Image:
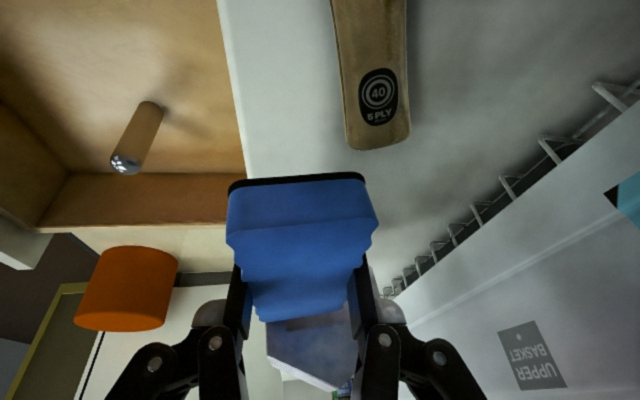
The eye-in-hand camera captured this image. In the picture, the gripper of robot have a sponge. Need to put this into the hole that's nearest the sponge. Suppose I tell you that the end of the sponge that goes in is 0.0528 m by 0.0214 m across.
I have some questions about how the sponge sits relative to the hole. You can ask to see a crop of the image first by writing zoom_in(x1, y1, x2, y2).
zoom_in(200, 120, 430, 350)
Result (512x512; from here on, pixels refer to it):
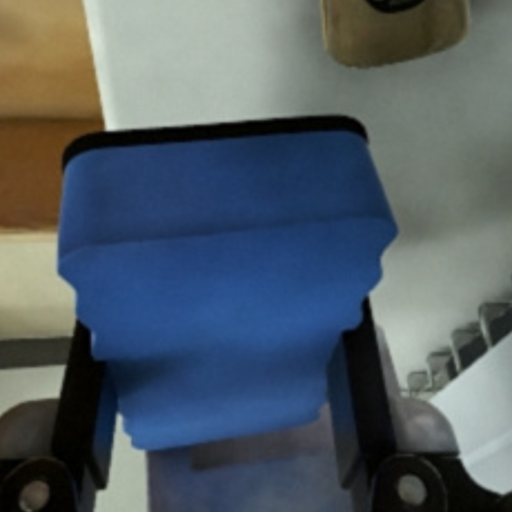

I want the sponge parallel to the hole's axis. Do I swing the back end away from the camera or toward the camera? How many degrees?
Toward, 1.5°

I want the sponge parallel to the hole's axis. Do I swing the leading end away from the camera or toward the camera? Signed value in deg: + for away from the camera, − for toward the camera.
1.5

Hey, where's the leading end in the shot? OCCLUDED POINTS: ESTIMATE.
[224, 401]

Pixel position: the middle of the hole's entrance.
[278, 416]

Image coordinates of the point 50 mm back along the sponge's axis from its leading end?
[226, 328]

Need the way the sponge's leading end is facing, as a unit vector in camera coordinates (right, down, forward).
[-0.06, 0.62, 0.78]

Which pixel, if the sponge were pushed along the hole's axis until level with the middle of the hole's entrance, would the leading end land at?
[224, 402]
